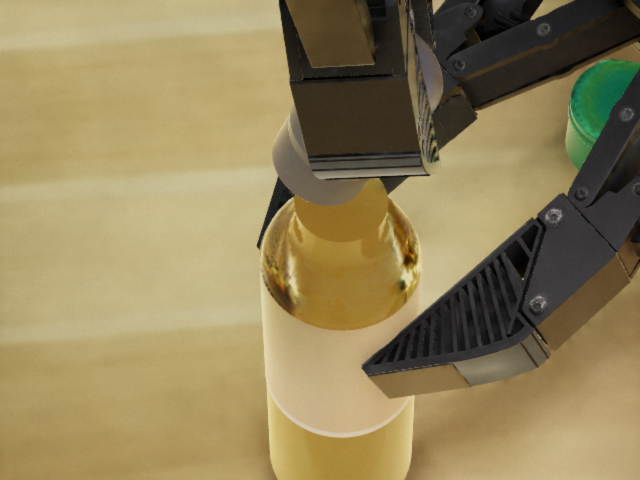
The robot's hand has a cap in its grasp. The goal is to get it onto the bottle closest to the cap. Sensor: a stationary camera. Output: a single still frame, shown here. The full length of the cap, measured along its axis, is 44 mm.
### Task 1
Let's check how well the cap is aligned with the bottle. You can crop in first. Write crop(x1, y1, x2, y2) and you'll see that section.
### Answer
crop(200, 50, 470, 320)
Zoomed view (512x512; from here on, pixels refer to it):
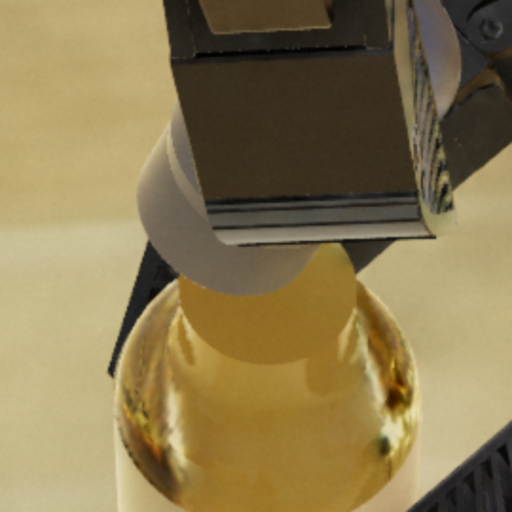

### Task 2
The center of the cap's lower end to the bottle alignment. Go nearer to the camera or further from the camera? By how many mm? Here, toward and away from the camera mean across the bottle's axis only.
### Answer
nearer, 6 mm

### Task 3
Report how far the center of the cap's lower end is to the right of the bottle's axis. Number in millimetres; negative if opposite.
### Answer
-6

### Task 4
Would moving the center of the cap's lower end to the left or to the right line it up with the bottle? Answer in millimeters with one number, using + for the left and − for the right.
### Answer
-6

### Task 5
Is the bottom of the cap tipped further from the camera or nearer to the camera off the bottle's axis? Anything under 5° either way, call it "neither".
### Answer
neither

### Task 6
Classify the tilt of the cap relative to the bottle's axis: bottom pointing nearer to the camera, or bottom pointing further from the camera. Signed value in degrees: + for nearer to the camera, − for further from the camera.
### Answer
2

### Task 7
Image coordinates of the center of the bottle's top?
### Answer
(267, 287)

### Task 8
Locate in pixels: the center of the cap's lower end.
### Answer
(225, 214)

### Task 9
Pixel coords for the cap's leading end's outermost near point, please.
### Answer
(225, 296)

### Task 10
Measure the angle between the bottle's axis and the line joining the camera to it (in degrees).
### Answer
32°

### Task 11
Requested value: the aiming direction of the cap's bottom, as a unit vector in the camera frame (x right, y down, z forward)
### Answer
[-0.37, 0.50, 0.78]

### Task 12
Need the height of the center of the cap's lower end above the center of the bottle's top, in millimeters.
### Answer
10 mm

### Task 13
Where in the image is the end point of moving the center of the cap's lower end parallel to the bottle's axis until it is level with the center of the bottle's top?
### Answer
(225, 253)
